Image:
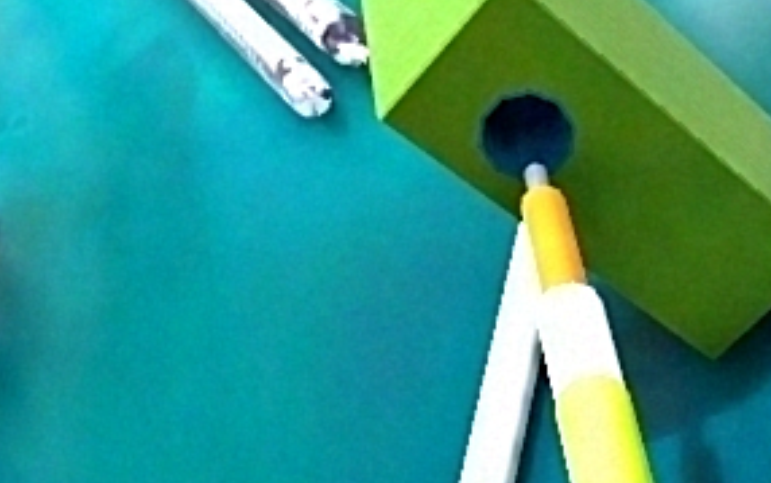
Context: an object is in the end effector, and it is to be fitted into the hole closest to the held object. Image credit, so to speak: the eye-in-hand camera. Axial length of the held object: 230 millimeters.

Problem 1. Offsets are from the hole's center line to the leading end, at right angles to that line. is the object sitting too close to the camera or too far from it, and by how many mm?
too far from the camera, 3.8 mm

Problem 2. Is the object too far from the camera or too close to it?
Too far from the camera, by 3.8 mm.

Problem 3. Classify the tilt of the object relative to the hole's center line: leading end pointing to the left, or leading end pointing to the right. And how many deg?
0 deg

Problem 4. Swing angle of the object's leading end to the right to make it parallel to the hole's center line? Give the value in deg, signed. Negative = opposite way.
0

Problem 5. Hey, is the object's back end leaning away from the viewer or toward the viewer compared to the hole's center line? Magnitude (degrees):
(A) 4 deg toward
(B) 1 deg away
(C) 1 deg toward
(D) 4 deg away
D

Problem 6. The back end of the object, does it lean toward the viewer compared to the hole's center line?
No

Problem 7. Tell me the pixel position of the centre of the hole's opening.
(527, 136)

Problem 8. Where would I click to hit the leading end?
(534, 171)

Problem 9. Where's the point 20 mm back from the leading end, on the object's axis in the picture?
(561, 278)

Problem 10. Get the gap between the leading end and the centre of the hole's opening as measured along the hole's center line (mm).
1.5

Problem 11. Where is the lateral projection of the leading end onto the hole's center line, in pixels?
(528, 143)

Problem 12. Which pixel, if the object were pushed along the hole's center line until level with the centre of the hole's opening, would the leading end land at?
(533, 164)
